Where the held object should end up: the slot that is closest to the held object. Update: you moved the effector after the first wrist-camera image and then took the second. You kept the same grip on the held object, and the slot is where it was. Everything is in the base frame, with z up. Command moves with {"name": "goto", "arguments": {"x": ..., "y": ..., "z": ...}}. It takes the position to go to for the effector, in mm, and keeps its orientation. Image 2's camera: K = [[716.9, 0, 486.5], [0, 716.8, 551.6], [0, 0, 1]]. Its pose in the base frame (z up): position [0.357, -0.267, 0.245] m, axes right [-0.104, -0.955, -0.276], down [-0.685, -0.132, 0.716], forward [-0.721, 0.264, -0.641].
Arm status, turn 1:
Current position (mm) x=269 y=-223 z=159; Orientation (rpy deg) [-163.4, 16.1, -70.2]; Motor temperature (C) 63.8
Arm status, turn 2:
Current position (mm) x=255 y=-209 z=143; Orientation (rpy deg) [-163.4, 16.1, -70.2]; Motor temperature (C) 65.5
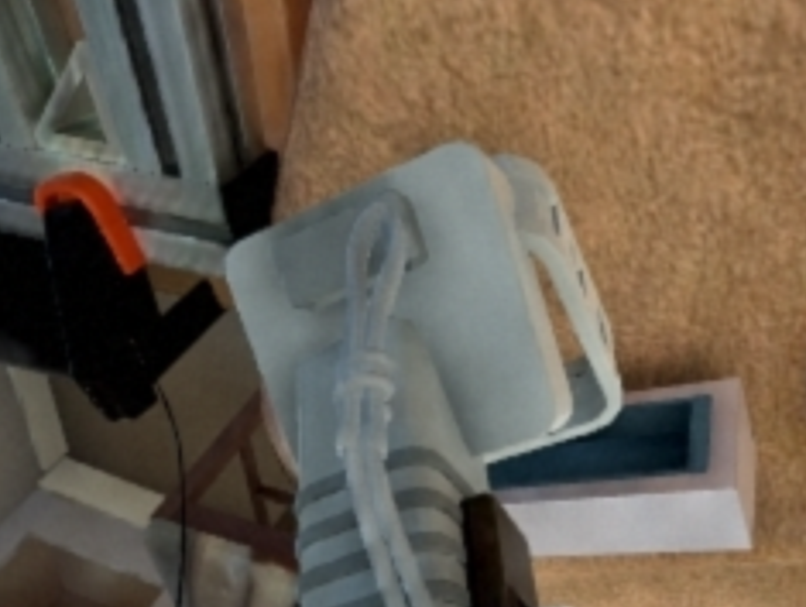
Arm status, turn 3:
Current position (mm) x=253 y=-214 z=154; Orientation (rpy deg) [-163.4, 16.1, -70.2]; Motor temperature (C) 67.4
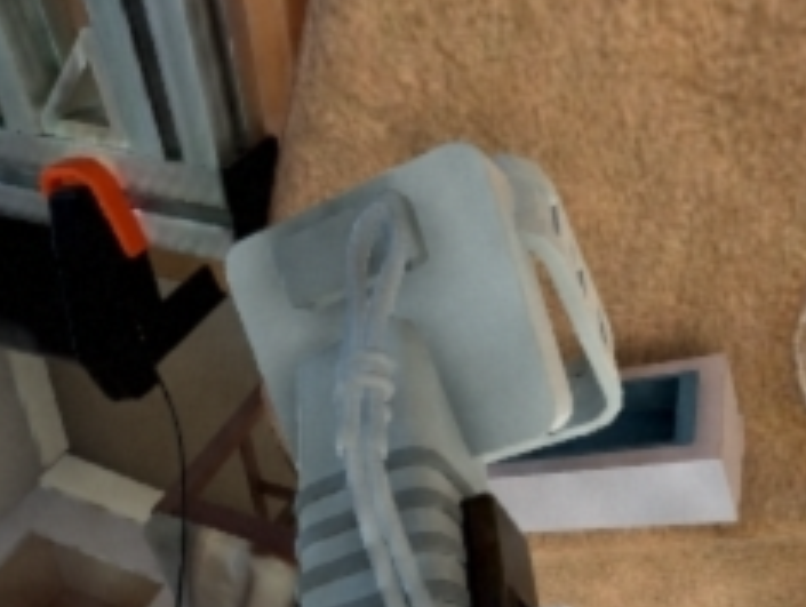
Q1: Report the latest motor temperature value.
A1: 67.4 C
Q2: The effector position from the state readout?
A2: x=253 y=-214 z=154
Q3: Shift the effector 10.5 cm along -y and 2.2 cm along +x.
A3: {"name": "goto", "arguments": {"x": 275, "y": -319, "z": 154}}
